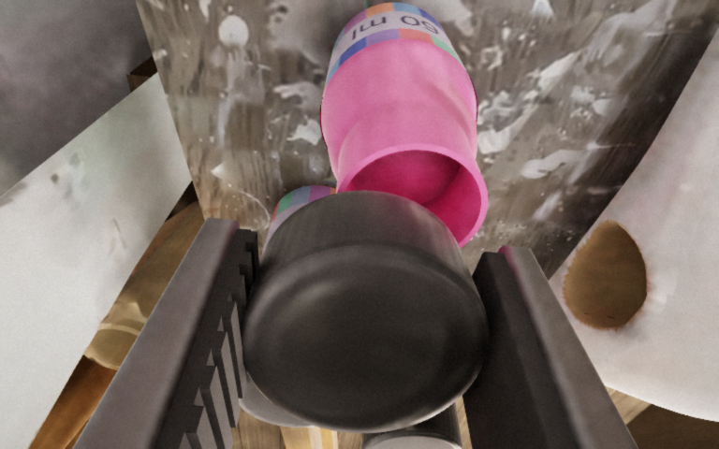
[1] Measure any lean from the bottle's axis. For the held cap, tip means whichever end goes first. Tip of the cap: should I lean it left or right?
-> Right.
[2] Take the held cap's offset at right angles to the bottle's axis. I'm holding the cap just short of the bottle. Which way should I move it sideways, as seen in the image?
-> Right.
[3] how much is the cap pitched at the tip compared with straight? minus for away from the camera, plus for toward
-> -11.6°
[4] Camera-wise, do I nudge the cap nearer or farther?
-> nearer
